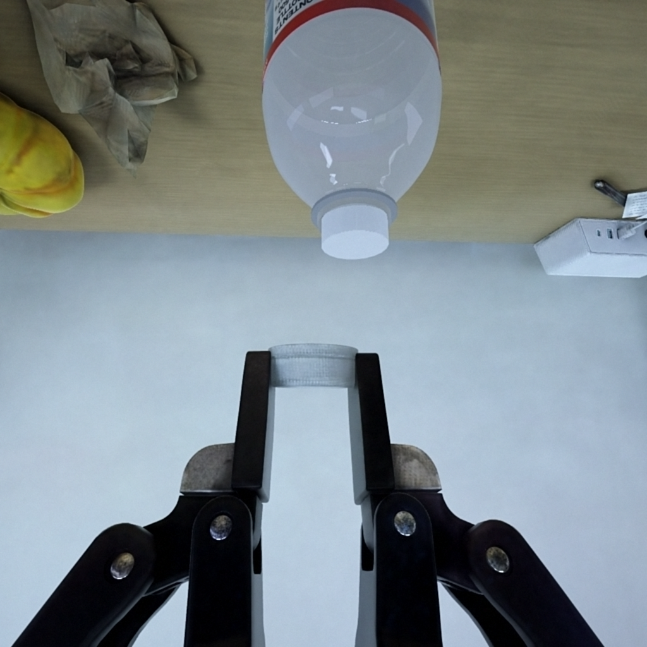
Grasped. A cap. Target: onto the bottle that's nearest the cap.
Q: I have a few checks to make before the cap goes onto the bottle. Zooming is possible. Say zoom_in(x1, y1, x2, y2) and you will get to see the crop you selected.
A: zoom_in(220, 170, 450, 400)
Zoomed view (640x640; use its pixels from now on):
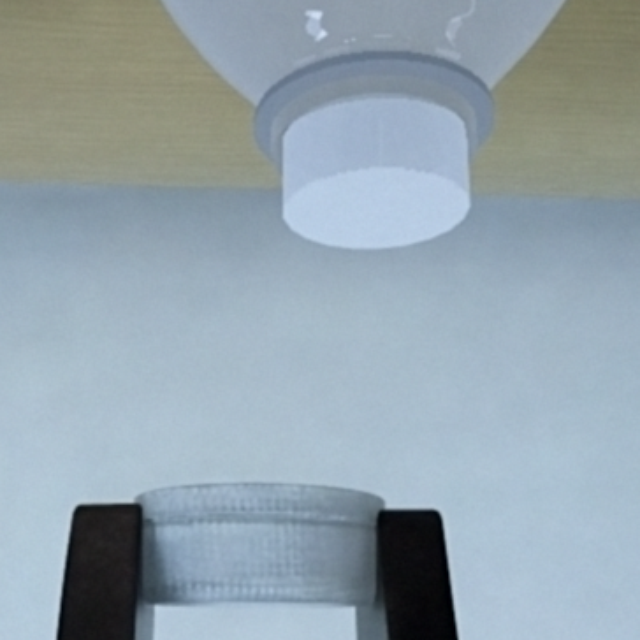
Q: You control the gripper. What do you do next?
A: Shift the cap 14.0 mm right. Then guide it straight on.
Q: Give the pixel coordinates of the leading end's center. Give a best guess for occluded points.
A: [260, 501]
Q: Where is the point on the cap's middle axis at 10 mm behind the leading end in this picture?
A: [259, 591]
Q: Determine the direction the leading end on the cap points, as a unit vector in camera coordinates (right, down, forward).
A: [0.00, -0.98, 0.21]
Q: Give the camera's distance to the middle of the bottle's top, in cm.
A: 11.7 cm
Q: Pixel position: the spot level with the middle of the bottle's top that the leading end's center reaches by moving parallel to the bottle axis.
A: [258, 217]
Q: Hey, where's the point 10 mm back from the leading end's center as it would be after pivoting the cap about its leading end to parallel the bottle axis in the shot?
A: [260, 591]
